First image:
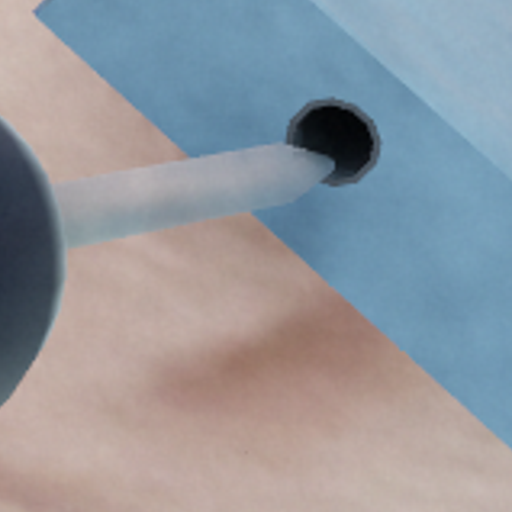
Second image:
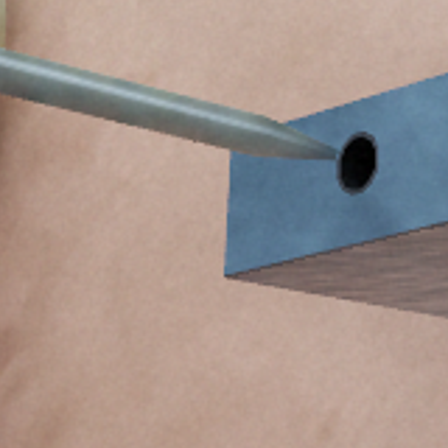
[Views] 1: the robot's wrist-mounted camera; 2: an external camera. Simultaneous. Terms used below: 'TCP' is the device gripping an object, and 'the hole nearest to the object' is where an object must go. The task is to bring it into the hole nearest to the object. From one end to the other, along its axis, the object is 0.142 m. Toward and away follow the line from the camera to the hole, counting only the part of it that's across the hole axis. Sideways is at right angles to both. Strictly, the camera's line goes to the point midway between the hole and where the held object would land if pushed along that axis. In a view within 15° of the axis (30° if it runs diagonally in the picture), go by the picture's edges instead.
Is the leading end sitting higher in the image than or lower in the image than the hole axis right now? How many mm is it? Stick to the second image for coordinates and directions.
0.3 mm higher

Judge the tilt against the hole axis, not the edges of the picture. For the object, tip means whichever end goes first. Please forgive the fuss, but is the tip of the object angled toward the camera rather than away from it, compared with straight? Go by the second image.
Yes

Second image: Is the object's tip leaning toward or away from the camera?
It's leaning toward the camera.
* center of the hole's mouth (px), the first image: (332, 142)
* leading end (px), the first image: (326, 164)
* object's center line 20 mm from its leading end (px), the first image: (194, 193)
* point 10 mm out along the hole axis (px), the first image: (295, 203)
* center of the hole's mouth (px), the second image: (357, 163)
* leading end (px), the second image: (335, 154)
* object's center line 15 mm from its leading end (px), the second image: (187, 119)
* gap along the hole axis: 3.3 mm
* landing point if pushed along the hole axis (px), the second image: (360, 161)
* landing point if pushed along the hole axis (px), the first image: (338, 144)
